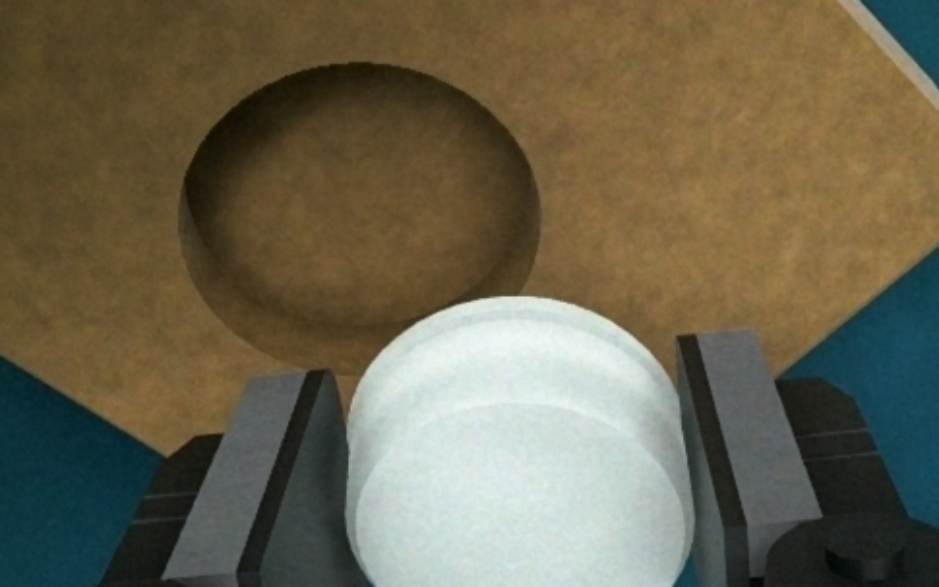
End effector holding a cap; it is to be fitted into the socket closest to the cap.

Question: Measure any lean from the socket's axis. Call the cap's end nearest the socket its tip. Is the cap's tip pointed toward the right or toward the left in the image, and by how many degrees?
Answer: Toward the right, 6°
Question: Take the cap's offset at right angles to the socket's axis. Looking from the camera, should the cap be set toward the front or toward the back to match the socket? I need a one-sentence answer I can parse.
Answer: It should be set toward the front.
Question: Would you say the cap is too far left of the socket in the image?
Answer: No
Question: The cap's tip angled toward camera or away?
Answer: away
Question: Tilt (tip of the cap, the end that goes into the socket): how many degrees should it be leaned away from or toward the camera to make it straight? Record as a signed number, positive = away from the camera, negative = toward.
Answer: -3°
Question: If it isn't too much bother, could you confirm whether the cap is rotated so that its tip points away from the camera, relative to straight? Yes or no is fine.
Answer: Yes
